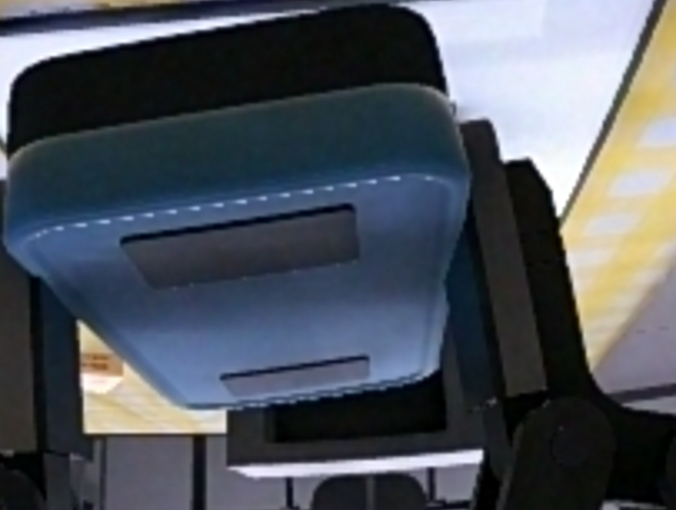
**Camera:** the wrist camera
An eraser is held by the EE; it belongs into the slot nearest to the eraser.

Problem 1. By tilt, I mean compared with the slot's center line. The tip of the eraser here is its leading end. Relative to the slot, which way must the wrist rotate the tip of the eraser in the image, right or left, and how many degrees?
Right, 5 degrees

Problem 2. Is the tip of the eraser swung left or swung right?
It's swung left.

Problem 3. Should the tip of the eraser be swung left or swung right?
It should be swung right.

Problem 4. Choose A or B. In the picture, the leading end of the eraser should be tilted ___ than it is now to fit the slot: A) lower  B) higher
B

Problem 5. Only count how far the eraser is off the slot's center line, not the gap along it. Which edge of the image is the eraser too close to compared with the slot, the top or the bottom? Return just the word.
bottom

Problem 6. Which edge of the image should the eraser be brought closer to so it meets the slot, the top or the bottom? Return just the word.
top

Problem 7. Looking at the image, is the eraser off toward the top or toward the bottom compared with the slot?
It's off toward the bottom of the image.

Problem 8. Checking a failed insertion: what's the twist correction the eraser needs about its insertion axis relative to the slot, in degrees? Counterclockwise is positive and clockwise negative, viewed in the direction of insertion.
-5°

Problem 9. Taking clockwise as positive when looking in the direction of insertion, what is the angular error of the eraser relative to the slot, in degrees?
-5°
